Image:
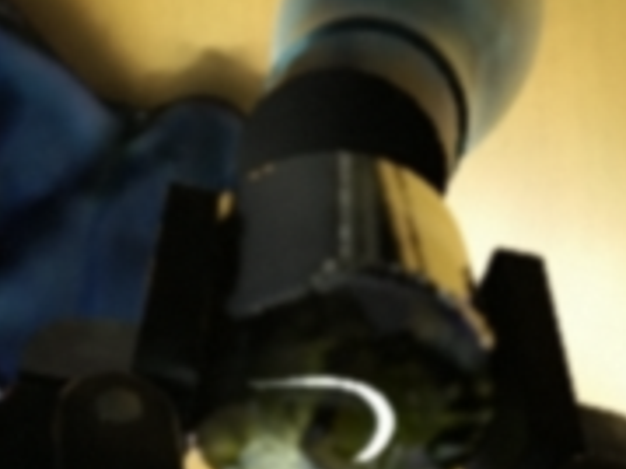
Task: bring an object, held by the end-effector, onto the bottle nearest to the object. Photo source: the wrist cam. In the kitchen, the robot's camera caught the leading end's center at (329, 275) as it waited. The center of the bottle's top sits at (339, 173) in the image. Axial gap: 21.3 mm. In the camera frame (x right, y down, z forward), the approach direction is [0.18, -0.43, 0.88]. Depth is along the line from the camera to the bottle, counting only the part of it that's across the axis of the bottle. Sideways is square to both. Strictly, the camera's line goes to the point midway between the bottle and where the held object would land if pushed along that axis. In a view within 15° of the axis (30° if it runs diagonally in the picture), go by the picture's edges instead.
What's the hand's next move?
Tilt the object's rear end 14.8° left and 3.2° closer to the camera, pivoting on its leading end. Shift the object 4.5 mm left and 6.6 mm closer to the camera. Then slide it straight on.
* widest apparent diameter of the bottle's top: 217 px
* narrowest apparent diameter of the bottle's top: 201 px
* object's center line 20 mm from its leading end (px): (338, 361)
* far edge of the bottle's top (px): (300, 264)
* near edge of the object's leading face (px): (383, 158)
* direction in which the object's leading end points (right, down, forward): [-0.05, -0.56, 0.82]
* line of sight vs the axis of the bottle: 20.7°
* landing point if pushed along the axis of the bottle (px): (350, 221)
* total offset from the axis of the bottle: 8.0 mm
